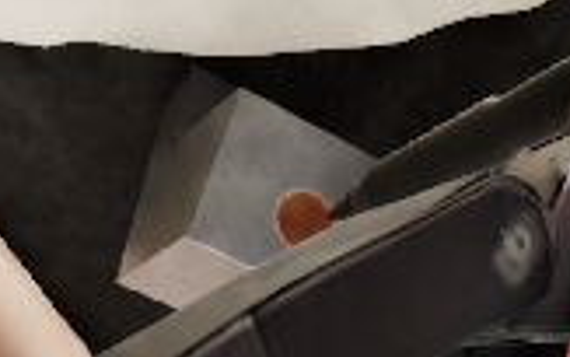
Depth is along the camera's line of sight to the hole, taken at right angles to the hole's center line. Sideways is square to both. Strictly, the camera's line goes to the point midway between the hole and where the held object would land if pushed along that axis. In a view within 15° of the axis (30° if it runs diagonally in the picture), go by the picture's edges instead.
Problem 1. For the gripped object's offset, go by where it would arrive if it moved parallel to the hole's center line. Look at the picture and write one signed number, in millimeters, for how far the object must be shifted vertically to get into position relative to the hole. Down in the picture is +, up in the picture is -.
-1.8 mm
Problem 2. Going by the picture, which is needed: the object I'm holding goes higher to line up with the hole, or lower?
higher
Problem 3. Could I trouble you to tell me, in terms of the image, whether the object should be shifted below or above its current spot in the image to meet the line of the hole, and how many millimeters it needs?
Above, 1.8 mm
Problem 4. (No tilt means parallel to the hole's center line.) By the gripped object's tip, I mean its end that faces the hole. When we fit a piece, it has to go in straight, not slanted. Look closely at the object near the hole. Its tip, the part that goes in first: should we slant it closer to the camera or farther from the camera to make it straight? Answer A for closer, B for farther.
B
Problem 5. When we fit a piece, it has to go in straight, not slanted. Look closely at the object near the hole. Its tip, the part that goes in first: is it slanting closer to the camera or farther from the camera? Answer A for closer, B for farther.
A
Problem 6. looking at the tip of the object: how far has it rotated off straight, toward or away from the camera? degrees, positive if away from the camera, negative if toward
-7°
